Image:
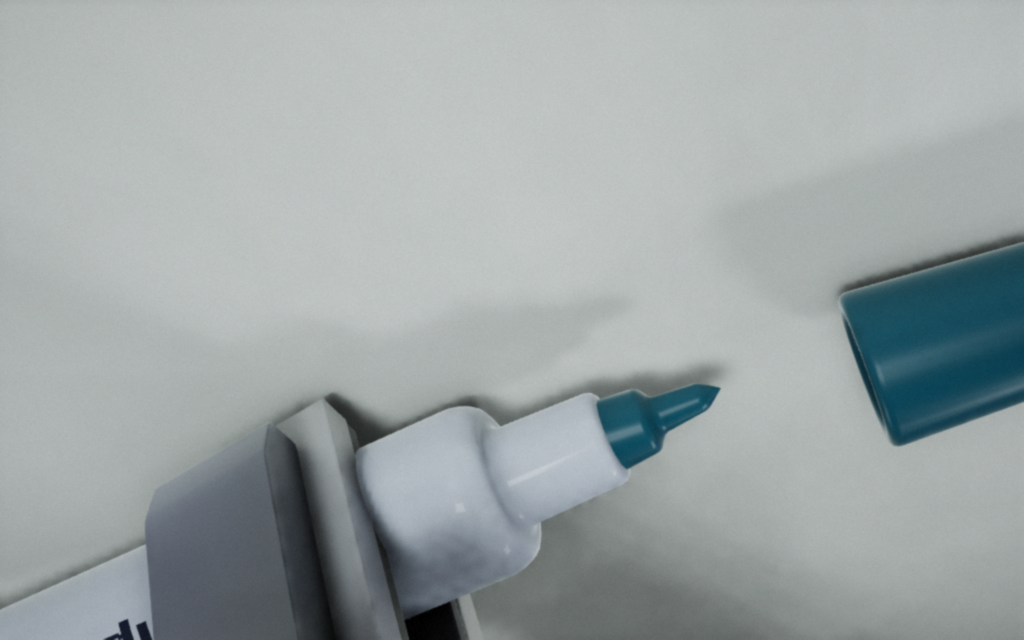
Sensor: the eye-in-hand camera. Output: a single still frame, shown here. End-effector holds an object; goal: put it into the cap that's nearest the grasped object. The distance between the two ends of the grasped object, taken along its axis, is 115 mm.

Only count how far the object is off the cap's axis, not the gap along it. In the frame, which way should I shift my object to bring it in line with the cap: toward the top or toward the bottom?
bottom
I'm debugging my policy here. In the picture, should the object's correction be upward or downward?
Downward
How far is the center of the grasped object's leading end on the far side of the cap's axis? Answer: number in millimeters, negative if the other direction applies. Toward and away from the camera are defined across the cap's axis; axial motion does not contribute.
-2
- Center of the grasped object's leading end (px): (721, 388)
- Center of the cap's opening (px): (863, 371)
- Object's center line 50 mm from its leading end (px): (299, 568)
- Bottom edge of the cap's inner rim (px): (883, 427)
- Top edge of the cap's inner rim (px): (843, 316)
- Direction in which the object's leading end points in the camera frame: [0.89, -0.41, -0.21]
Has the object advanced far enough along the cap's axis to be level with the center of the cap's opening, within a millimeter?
No
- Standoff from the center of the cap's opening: 14 mm
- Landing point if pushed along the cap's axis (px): (854, 344)
